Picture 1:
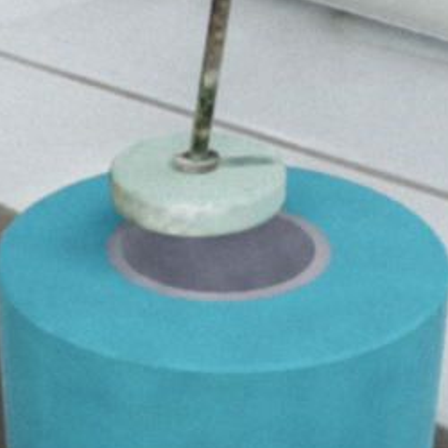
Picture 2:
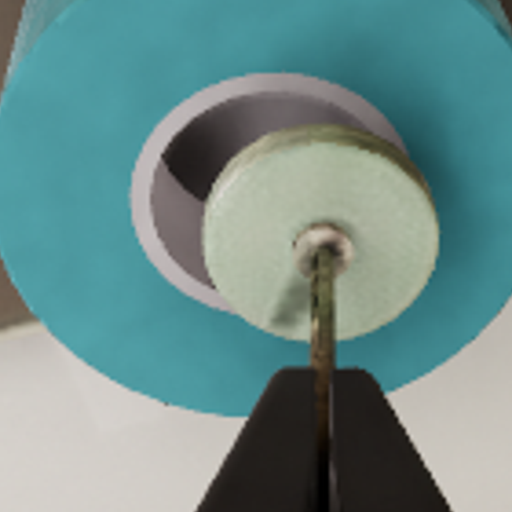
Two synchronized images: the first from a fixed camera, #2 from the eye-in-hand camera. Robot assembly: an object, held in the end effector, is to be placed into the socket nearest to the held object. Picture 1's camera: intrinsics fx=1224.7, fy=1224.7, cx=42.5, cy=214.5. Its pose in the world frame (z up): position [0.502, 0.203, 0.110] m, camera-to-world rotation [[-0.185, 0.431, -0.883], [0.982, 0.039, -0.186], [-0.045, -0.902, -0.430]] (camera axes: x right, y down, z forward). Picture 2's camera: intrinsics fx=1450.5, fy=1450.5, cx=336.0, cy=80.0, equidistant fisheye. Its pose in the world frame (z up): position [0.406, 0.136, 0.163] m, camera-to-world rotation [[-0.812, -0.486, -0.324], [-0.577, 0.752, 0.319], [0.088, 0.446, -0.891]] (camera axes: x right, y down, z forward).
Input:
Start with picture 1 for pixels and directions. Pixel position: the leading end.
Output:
[196, 197]
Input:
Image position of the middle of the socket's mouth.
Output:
[217, 246]
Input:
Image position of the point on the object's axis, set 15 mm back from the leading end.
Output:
[196, 91]
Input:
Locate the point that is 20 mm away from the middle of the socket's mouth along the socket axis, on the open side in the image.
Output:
[219, 102]
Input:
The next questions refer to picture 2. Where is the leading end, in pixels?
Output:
[319, 223]
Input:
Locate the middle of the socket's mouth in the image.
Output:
[273, 201]
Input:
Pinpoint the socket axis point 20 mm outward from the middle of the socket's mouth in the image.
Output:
[284, 315]
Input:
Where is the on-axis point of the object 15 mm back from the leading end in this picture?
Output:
[328, 307]
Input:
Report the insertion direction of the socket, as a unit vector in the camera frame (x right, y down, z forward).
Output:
[-0.09, -0.45, 0.89]
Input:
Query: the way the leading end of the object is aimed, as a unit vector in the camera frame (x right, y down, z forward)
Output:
[-0.06, -0.42, 0.90]
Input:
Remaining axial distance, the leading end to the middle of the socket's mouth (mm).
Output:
5.4 mm
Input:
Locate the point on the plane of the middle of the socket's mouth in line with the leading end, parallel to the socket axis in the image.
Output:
[315, 194]
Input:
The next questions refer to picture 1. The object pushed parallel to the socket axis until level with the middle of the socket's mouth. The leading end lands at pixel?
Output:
[196, 234]
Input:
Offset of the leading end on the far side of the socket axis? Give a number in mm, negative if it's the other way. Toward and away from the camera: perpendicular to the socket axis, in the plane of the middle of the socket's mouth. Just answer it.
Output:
3.4
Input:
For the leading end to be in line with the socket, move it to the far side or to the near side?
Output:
Near side
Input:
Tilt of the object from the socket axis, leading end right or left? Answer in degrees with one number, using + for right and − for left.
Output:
0
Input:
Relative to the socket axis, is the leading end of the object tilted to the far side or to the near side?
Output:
Far side
